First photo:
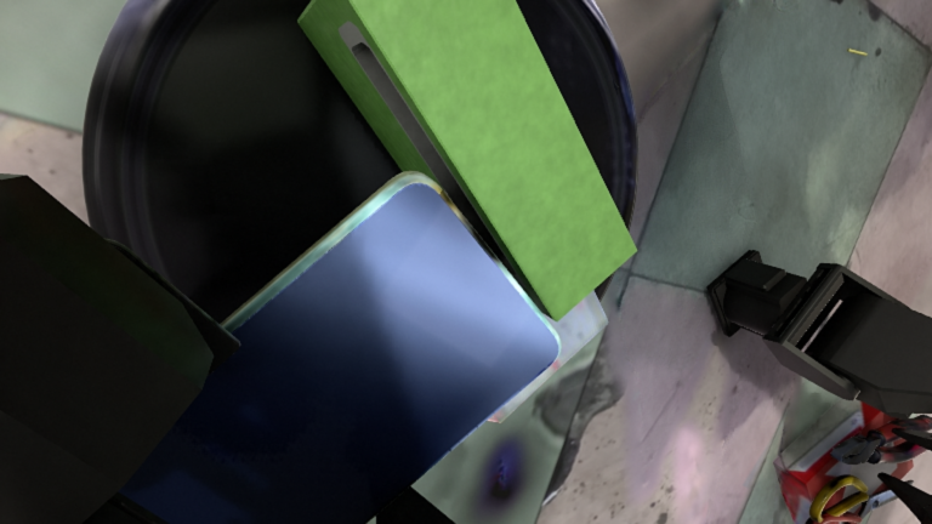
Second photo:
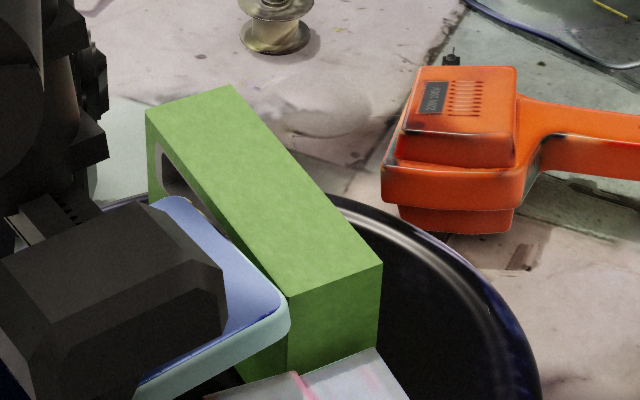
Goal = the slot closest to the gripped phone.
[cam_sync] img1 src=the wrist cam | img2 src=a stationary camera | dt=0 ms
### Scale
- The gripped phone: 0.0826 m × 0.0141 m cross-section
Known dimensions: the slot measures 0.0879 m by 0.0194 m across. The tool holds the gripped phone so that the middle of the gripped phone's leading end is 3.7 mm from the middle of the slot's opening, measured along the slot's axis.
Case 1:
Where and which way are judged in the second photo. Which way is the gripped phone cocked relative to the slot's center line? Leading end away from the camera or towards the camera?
Towards
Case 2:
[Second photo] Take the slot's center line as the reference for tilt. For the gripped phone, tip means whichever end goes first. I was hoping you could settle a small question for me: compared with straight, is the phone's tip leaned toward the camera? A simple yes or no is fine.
Yes
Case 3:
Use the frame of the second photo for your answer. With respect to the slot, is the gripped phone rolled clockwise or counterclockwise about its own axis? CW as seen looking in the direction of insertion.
Counterclockwise
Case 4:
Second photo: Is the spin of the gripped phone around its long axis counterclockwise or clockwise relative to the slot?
Counterclockwise
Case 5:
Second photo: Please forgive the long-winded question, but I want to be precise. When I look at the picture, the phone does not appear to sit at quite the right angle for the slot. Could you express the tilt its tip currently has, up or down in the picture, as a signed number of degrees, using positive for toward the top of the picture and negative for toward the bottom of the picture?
+8°
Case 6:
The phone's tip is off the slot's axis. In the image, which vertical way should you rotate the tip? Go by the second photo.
Down
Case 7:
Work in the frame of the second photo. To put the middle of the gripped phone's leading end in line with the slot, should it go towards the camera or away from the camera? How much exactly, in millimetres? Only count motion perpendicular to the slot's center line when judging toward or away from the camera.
Away, 32 mm
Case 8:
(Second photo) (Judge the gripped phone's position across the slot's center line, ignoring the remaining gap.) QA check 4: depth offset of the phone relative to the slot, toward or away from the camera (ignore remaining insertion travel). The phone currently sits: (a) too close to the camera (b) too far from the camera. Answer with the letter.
a
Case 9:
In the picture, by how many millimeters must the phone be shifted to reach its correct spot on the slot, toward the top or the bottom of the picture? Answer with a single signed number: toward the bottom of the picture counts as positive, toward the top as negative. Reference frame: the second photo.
-12 mm
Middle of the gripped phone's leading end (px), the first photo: (498, 260)
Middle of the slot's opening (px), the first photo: (440, 171)
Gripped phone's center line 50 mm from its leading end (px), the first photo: (379, 361)
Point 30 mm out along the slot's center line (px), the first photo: (366, 229)
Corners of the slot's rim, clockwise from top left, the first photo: (349, 48), (364, 40), (519, 278), (493, 263)
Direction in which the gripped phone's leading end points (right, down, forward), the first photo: [0.76, -0.65, 0.01]
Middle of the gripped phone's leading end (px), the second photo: (238, 256)
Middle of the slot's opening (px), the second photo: (210, 231)
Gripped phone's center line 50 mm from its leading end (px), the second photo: (119, 318)
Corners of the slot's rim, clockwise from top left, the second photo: (161, 148), (263, 283), (262, 321), (162, 185)
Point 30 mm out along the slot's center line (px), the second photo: (139, 256)
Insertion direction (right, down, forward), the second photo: [0.87, -0.30, 0.39]
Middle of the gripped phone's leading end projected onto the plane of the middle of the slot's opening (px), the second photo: (247, 253)
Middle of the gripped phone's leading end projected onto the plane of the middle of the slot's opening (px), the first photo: (506, 252)
